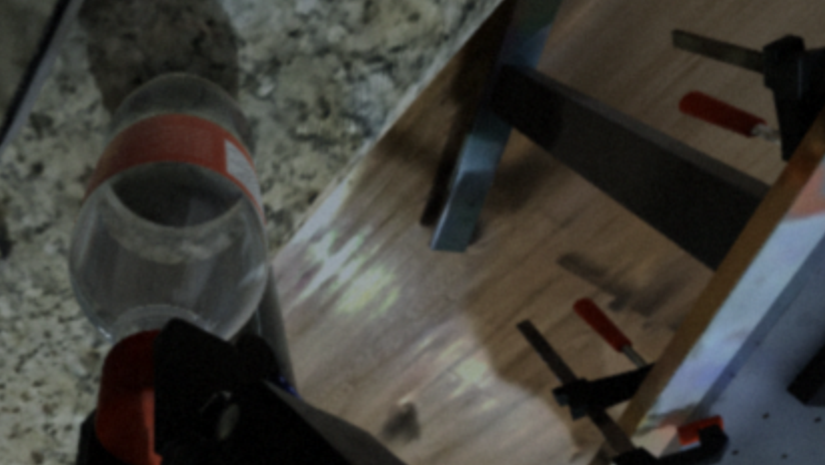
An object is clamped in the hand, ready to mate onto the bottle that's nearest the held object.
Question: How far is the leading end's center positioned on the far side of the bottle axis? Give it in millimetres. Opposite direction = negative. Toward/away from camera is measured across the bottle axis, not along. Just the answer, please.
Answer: -2.1
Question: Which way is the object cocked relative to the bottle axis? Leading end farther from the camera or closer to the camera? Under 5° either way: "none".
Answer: none
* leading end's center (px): [159, 373]
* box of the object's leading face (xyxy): [102, 329, 216, 413]
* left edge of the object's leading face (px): [101, 369]
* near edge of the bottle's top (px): [164, 307]
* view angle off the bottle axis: 40°
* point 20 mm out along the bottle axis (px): [154, 408]
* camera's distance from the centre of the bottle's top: 16.6 cm
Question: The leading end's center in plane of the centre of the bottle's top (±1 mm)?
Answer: no
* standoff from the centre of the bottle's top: 9.6 mm
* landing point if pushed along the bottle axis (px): [161, 350]
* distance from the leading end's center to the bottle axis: 2.1 mm
